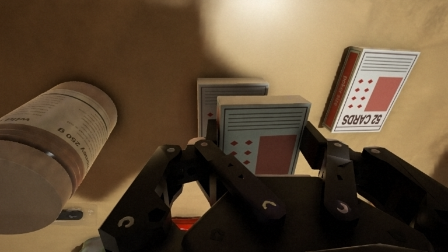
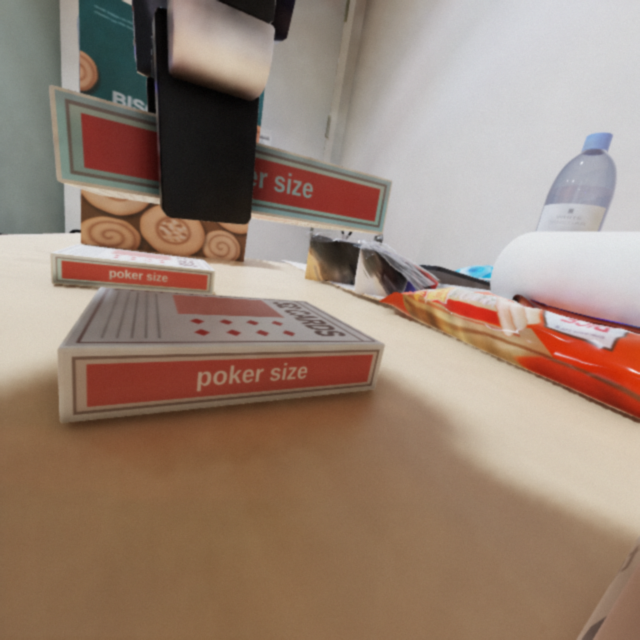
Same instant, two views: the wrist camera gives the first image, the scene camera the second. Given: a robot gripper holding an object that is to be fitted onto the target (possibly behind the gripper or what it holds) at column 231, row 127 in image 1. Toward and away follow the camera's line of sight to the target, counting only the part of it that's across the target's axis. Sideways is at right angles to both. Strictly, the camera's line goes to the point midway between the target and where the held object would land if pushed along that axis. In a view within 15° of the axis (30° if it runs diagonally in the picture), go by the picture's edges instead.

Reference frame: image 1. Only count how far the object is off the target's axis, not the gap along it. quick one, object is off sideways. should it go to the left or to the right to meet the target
to the left
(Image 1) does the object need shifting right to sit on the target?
no
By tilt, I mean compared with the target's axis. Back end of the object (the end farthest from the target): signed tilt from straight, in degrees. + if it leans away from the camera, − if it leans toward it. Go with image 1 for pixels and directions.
-3°
